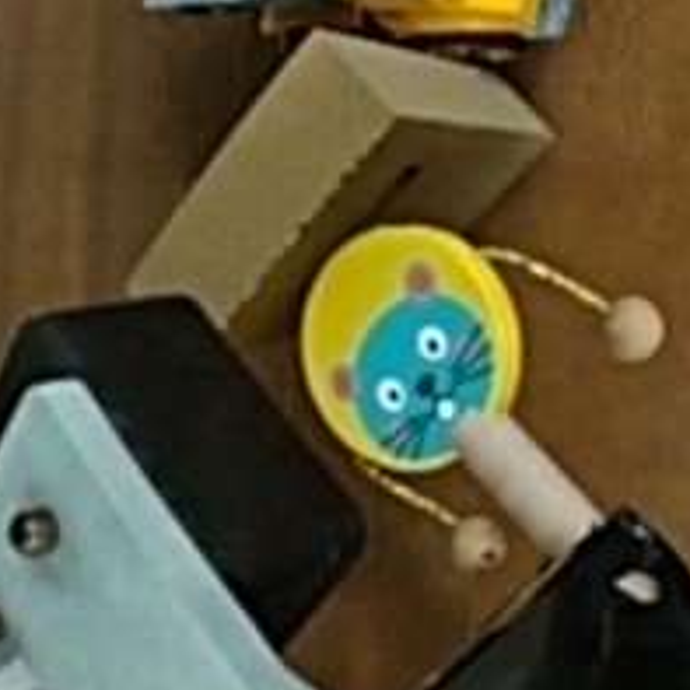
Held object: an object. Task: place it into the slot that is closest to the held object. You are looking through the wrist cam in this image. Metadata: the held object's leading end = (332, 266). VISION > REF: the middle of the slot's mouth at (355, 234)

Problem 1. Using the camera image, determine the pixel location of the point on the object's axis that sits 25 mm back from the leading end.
(403, 346)
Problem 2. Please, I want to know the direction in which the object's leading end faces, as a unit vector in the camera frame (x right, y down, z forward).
[-0.68, -0.71, 0.16]
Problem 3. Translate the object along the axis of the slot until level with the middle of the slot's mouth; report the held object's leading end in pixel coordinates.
(324, 257)
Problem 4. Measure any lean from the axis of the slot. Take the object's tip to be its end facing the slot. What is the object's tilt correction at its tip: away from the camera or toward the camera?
The tip needs 8° toward the camera.
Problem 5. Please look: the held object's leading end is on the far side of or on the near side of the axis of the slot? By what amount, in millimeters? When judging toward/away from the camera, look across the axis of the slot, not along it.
Can't tell exactly from this view: probably between 9.0 mm to the near side and 2.0 mm to the far side. I'd look again from closer, or from another side.
